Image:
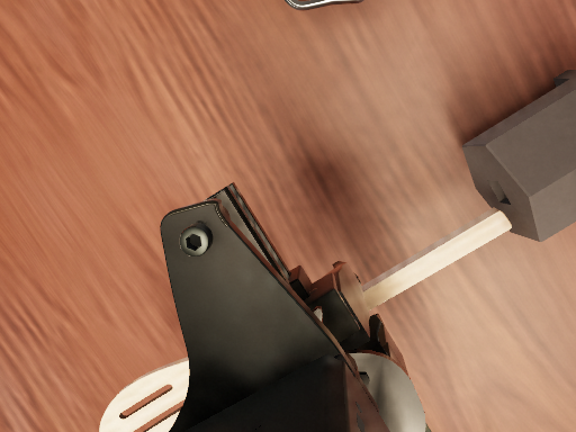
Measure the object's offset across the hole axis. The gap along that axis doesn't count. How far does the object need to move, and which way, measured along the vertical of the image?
6.6 mm toward the top
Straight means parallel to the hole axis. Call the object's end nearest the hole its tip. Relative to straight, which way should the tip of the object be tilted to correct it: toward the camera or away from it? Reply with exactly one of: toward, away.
away
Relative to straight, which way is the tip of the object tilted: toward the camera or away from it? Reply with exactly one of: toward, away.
toward
